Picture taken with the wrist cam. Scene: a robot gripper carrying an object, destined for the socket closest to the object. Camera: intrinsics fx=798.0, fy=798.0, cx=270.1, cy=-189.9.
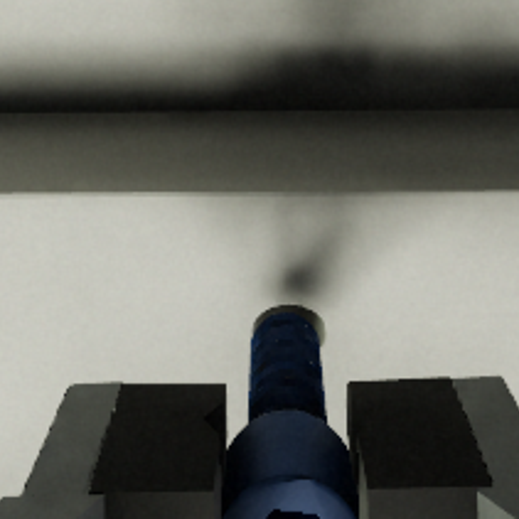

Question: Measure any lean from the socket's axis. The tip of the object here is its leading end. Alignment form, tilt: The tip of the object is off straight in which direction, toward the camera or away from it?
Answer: The tip is off straight by 23° away from the camera.

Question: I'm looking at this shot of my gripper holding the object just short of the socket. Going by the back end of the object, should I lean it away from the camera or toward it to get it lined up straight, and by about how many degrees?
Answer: Away from the camera, 23°

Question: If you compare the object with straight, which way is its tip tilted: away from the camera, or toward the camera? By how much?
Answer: Away from the camera, 23 degrees

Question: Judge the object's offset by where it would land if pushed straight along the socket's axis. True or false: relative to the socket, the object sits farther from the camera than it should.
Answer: False

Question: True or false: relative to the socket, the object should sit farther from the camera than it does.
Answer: True

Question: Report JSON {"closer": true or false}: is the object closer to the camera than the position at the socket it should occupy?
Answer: {"closer": true}
